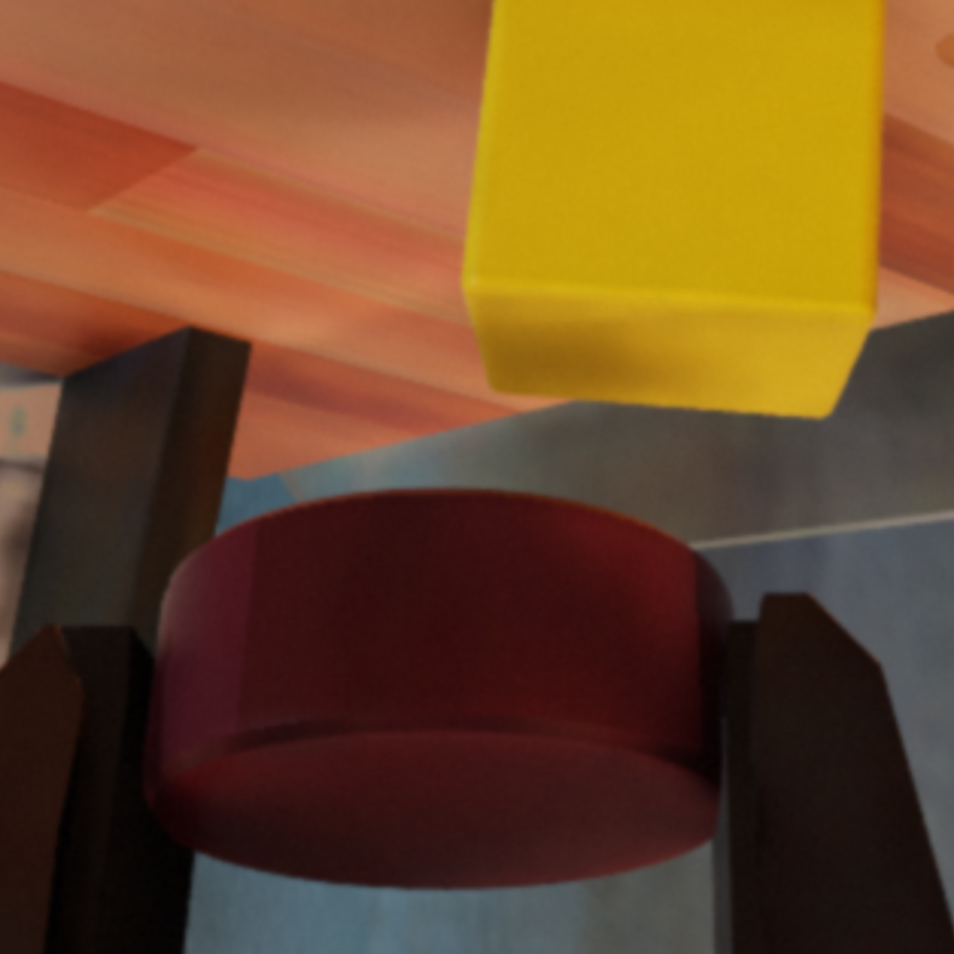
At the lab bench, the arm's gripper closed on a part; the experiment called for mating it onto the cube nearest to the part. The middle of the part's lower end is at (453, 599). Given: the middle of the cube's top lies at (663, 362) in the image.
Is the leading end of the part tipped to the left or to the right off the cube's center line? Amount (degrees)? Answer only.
Left, 5°
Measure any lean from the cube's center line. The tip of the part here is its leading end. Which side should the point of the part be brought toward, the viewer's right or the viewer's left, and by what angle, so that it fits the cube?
The viewer's right, 5°
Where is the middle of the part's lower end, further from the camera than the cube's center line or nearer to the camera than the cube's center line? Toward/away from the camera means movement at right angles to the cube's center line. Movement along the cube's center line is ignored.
Further
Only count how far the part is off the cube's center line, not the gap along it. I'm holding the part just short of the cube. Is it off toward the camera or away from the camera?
It's off away from the camera.
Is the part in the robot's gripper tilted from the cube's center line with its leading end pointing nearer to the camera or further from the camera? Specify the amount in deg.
Further, 14°
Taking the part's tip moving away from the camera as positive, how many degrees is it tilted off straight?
14°
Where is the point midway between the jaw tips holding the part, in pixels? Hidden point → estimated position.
(451, 660)
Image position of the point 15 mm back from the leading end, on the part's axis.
(445, 800)
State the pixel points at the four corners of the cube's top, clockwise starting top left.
(460, 290), (878, 321), (830, 422), (488, 395)
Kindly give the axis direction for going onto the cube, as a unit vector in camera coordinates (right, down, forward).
[0.08, -0.93, 0.35]
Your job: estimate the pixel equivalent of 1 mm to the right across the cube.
12.8
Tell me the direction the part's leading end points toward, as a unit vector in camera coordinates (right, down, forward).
[-0.02, -0.83, 0.56]
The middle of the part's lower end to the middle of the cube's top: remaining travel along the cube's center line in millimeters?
19.2 mm
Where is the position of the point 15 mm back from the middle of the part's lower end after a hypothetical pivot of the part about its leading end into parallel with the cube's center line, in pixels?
(430, 808)
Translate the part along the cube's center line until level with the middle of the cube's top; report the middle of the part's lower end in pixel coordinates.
(480, 354)
